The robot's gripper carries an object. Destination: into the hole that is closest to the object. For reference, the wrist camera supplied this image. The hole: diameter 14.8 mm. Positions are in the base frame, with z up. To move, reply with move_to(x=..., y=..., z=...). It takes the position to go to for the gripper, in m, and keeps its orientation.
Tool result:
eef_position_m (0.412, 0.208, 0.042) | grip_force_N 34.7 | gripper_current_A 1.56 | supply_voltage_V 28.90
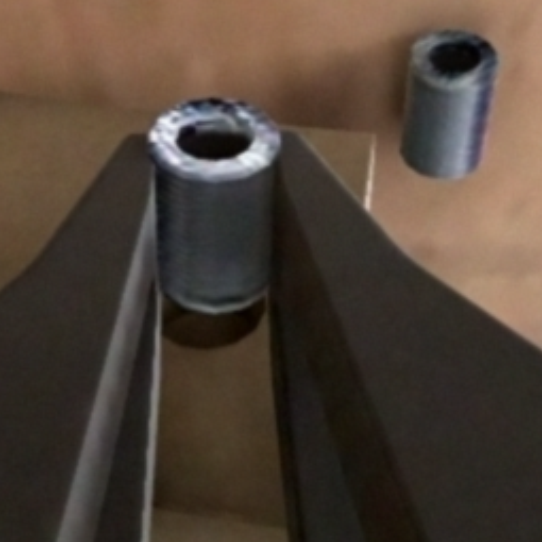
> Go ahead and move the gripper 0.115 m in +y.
move_to(x=0.412, y=0.323, z=0.042)
